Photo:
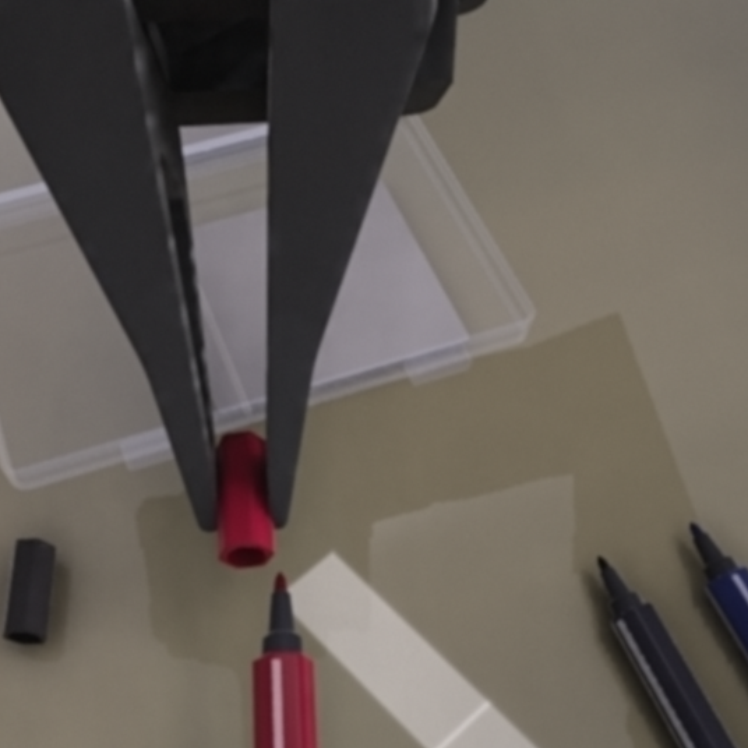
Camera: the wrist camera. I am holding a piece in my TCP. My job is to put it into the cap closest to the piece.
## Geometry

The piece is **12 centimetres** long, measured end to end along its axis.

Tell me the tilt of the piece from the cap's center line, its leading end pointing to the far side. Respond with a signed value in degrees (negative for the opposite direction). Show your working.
If it were straight, the piece would be seen about 63° from end-on
It's seen about 63° from end-on
Its rear end leans 63 - 63 = 0°
Final answer: 0

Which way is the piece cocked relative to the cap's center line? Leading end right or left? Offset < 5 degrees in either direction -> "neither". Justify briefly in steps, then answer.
Leading end at (280, 571)
20 mm back along its center line: (283, 673)
If it were straight, that would be at (285, 673)
The difference has a component of 2.7 px left
At about 5.63 px/mm, that's 2.7 / 5.63 = 0.5 mm
Its rear end leans asin(0.5 / 20) = 1° that way, so its leading end points right
Final answer: neither

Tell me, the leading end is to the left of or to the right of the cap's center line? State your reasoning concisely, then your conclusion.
Leading end at (280, 571), cap at (246, 557)
Gap along the axis ≈ 7.6 mm
Pushed straight in, it lands at (277, 534)
Its miss has a component of 32.5 px right
Scale that way ≈ 5.12 px/mm
Offset = 32.5 / 5.12 = 6.3 mm
Final answer: right

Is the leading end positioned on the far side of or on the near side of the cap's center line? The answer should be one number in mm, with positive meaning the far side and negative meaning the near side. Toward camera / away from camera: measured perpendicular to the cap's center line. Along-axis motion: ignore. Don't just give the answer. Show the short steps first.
Leading end at (280, 571), cap at (246, 557)
Gap along the axis ≈ 7.6 mm
Pushed straight in, it lands at (277, 534)
Its miss has a component of 20.7 px to the near side
Scale that way ≈ 2.53 px/mm
Offset = 20.7 / 2.53 = 8.2 mm
Final answer: -8.2
